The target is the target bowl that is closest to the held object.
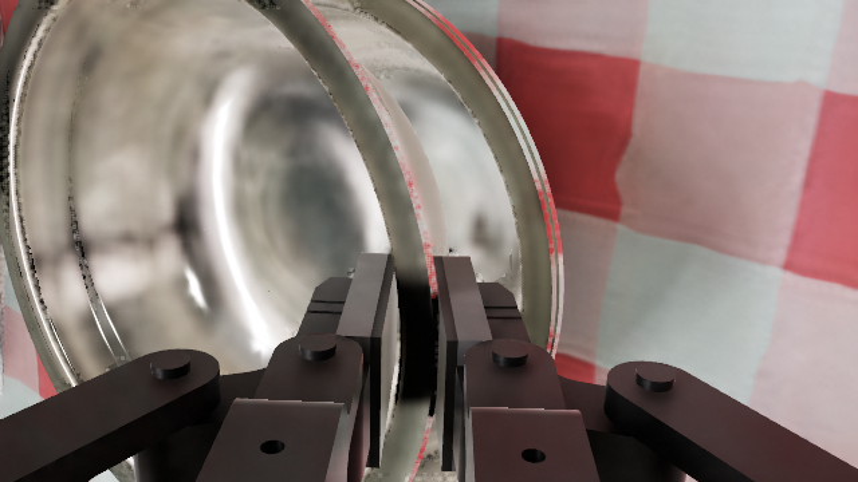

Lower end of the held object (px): (317,217)
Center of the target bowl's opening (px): (316,244)
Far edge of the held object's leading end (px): (229,249)
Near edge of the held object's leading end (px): (427,177)
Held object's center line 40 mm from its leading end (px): (183,260)
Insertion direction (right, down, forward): [0.59, -0.25, 0.76]
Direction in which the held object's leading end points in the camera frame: [0.59, -0.24, 0.77]
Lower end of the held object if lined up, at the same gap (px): (310,246)
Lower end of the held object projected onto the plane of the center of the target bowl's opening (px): (323,215)
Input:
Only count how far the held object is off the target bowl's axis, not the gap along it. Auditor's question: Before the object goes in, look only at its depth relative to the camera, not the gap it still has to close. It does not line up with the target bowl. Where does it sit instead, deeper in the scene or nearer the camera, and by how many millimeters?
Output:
Nearer the camera, 5.9 mm
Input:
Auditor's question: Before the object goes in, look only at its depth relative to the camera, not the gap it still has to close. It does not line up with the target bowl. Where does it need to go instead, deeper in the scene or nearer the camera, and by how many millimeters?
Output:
Deeper in the scene, 5.9 mm
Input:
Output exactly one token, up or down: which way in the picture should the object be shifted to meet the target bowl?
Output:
down
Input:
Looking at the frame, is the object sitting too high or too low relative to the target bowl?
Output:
Too high
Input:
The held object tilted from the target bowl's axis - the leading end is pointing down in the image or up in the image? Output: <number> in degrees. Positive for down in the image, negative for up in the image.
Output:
0.3
